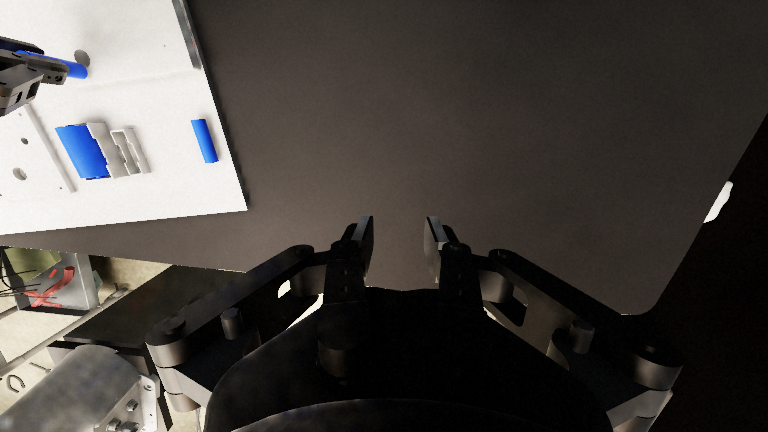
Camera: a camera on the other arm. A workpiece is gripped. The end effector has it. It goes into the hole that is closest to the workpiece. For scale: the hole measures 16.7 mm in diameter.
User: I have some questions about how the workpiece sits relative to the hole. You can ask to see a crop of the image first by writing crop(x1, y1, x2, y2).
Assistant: crop(30, 40, 130, 140)
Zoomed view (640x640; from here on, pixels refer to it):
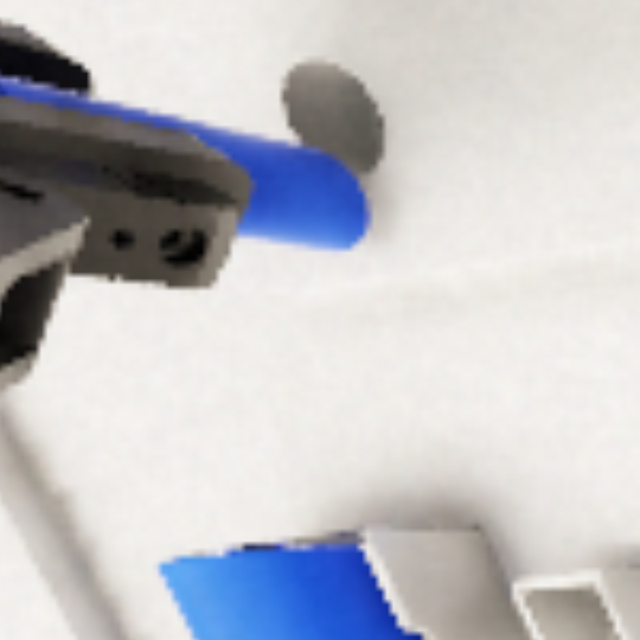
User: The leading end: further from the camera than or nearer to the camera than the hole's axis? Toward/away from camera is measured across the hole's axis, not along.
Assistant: further
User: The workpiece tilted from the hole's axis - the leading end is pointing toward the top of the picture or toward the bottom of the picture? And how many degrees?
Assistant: 3° down
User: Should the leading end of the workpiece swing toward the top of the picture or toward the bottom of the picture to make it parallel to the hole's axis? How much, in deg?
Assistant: 3° up
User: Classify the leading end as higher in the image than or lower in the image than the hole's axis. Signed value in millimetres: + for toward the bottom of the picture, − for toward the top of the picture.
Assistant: 13.3
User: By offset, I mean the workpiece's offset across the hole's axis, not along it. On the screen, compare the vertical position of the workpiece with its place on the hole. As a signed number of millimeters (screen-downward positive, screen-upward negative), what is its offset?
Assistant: +13.3 mm
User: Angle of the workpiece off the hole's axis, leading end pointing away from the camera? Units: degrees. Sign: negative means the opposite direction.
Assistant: 6
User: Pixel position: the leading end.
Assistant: [317, 199]
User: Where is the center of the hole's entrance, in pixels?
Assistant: [333, 117]
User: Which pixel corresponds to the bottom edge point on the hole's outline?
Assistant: [345, 173]
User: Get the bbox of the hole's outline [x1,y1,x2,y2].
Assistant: [281, 59, 384, 174]
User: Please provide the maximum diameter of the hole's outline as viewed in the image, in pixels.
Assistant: 129
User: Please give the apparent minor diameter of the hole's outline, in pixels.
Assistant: 84
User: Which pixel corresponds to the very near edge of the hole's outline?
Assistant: [383, 126]
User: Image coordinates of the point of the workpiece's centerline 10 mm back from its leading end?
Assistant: [254, 187]
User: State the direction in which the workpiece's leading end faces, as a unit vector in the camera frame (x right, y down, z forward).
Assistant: [-0.07, -0.32, 0.95]
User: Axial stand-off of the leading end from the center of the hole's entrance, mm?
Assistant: 2.8 mm
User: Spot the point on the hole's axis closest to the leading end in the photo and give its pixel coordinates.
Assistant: [314, 113]
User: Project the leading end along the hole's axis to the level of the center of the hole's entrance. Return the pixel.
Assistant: [336, 202]
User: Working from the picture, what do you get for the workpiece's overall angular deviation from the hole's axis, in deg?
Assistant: 7
